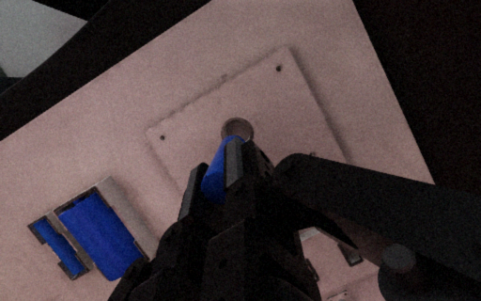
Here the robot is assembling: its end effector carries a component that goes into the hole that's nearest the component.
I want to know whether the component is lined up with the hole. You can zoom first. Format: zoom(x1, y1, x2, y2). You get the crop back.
zoom(170, 100, 280, 210)
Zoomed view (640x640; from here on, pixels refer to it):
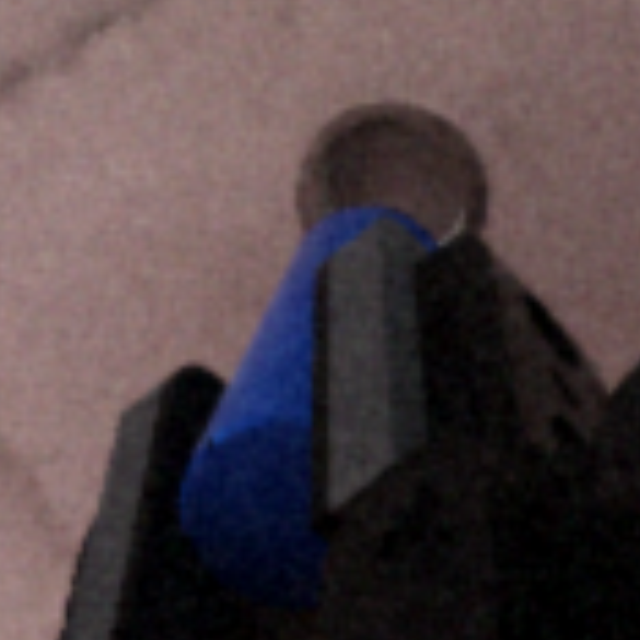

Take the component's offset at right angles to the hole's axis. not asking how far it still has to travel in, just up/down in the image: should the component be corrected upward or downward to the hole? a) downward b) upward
b

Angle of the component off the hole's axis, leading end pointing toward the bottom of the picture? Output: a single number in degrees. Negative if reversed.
-6.9

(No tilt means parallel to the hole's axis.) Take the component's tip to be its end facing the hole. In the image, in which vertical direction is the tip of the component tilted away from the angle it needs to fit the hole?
Up
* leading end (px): (370, 279)
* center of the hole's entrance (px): (392, 200)
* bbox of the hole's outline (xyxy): [320, 127, 465, 271]
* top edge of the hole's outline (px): (392, 126)
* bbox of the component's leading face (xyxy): [292, 204, 449, 353]
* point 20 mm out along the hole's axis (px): (383, 234)
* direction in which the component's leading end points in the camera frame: [0.10, -0.35, 0.93]
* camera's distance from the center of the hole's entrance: 18.5 cm

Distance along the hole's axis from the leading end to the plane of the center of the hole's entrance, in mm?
Can't tell exactly from nearly end-on: probably 11 to 31 mm. A look from the side would help.
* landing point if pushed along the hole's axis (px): (385, 227)
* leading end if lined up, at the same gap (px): (379, 248)
